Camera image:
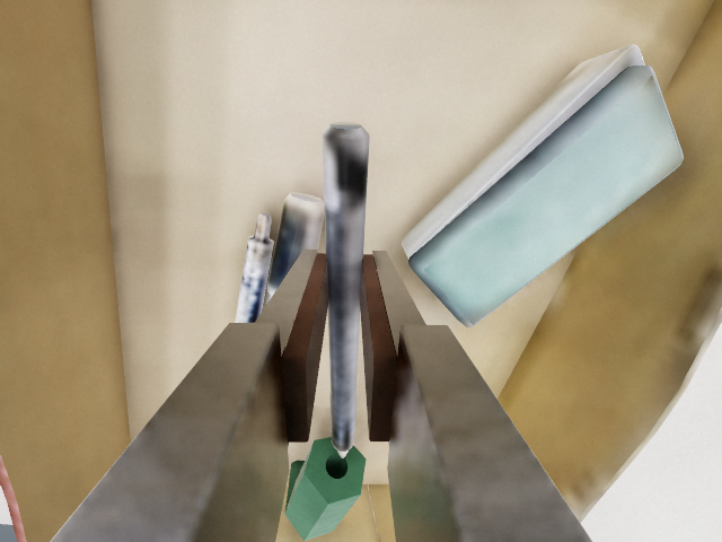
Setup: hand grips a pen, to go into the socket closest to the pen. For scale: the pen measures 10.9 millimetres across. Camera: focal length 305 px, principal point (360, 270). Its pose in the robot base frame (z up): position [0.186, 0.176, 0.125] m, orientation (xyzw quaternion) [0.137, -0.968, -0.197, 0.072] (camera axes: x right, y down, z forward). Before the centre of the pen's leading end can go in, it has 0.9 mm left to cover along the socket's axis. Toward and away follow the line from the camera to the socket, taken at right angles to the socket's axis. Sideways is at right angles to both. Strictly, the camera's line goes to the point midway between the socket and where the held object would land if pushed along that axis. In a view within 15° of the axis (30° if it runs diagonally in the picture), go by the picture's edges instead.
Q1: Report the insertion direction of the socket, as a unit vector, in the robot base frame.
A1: [0.00, 0.98, -0.20]
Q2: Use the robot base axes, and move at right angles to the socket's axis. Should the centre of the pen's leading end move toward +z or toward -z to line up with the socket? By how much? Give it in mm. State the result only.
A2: 3.9 mm +z
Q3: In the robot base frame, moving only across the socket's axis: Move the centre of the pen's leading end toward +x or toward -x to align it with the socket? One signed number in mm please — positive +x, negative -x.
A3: +2.9
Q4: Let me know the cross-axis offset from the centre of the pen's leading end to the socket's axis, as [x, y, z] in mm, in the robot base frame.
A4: [2.9, 0.8, 3.9]
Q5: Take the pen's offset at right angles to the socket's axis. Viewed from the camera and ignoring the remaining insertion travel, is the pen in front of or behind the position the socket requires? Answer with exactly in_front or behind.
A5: behind
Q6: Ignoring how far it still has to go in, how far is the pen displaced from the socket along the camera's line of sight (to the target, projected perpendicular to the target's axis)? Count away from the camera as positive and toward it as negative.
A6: +4.9 mm
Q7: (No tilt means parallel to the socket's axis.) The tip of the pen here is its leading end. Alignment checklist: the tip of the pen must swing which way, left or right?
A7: left
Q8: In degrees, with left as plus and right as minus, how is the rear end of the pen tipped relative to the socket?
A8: +12°
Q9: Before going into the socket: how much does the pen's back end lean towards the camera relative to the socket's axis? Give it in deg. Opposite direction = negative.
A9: +11
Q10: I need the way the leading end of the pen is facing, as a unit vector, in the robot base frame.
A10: [-0.27, 0.93, -0.25]
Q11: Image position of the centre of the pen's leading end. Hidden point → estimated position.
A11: (342, 457)
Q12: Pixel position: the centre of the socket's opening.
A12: (336, 465)
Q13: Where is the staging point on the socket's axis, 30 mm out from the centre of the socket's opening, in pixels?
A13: (354, 436)
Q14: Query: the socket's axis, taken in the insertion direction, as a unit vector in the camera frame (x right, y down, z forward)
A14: [-0.31, 0.79, 0.53]
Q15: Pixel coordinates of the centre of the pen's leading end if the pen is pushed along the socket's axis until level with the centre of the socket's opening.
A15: (342, 458)
